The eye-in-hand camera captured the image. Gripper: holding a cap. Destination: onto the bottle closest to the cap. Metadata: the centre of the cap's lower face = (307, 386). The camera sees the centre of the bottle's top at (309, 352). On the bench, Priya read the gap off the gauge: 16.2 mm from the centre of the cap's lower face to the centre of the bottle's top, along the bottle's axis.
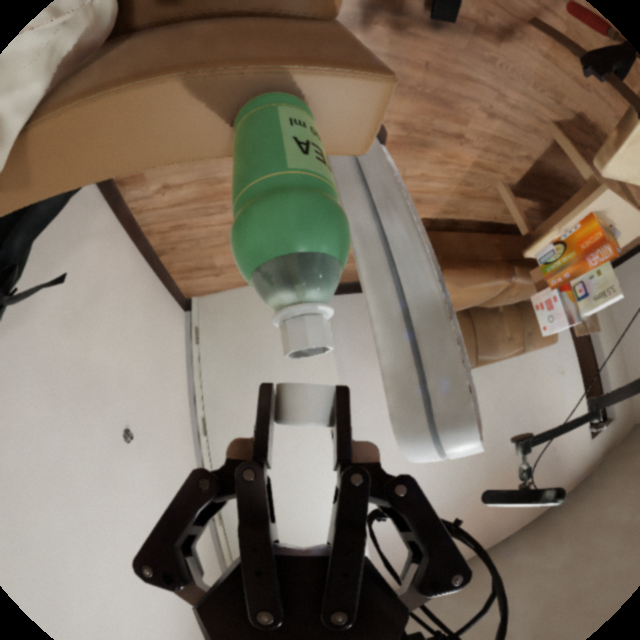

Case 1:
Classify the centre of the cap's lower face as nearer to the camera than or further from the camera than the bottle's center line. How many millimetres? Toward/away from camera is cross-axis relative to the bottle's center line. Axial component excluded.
Can't tell exactly from this view: somewhere between 3.0 mm nearer and 8.0 mm further. I'd look again from closer, or from another side.
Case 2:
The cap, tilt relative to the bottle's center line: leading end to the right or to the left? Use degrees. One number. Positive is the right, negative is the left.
12
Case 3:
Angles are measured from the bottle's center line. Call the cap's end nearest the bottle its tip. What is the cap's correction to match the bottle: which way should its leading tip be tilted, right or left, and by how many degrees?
Left, 12 degrees
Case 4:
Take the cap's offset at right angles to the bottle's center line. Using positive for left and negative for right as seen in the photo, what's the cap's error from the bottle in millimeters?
+3.6 mm
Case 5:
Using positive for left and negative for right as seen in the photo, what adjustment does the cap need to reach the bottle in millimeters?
-3.6 mm
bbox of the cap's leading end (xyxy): [276, 382, 337, 389]
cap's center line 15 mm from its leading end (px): (305, 417)
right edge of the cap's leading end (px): (337, 388)
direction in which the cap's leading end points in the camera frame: [0.04, -0.94, 0.33]
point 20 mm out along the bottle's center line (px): (315, 393)
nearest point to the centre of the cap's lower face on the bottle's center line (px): (314, 385)
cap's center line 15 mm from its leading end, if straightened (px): (311, 416)
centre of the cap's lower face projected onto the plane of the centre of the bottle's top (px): (302, 354)
